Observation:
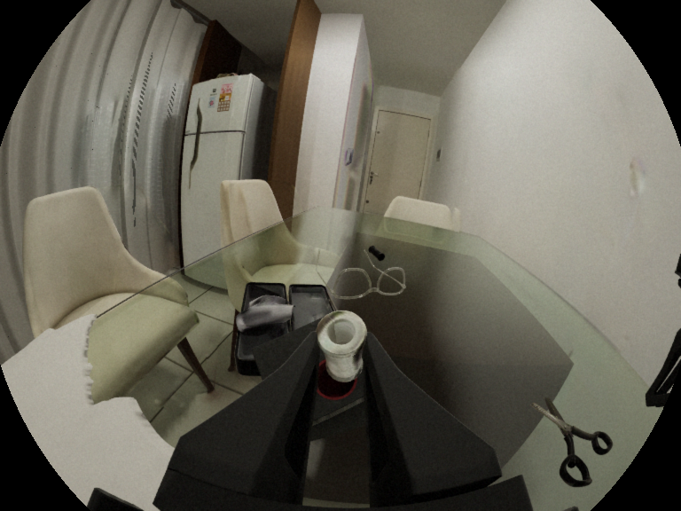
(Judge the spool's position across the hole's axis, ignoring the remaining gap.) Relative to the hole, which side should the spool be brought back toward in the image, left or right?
Left
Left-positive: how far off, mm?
-7.7 mm
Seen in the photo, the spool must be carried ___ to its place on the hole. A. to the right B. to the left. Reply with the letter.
B
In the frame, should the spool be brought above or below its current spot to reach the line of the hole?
Below
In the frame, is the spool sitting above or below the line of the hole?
Above
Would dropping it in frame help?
Yes
